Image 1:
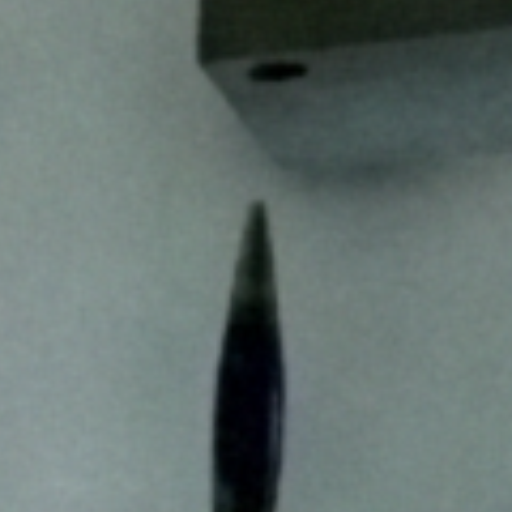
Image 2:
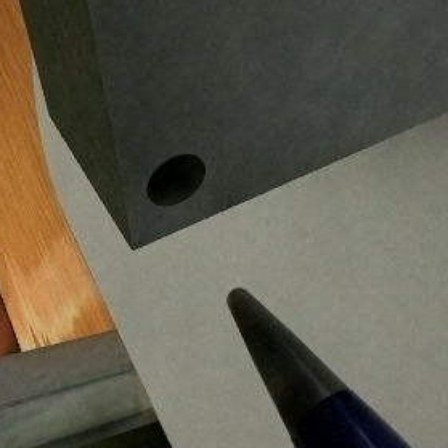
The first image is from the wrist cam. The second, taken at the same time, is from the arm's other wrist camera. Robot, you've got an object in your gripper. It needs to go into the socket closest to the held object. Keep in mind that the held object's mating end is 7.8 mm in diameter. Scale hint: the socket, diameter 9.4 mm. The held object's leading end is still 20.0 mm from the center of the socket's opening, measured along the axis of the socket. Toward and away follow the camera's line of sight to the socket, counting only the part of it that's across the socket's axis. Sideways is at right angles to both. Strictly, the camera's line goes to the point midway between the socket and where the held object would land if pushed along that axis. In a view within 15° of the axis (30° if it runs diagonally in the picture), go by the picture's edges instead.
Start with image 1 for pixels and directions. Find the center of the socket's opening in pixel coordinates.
(276, 72)
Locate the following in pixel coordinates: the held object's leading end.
(257, 202)
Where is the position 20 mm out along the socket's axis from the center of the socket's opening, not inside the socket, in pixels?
(271, 203)
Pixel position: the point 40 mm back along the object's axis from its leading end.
(246, 453)
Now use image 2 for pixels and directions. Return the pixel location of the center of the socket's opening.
(176, 180)
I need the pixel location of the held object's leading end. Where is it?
(234, 294)
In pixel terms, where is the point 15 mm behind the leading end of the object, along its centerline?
(302, 388)
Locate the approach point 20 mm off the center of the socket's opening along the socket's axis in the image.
(248, 277)
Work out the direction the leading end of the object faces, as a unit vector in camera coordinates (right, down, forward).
[-0.52, -0.59, 0.62]
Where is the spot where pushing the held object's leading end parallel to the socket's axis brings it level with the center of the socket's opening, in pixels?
(164, 195)
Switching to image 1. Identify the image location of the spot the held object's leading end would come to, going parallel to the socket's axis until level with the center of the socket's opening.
(262, 69)
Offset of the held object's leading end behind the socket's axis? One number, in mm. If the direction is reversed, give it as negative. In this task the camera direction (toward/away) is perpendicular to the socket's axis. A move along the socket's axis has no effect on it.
-1.8
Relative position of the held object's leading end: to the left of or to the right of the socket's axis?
left
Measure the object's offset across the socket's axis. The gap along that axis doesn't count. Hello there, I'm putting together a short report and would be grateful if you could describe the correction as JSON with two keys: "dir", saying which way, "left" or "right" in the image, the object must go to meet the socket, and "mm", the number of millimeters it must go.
{"dir": "right", "mm": 2.2}
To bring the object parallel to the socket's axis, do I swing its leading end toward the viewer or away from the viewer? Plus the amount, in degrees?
away, 1°
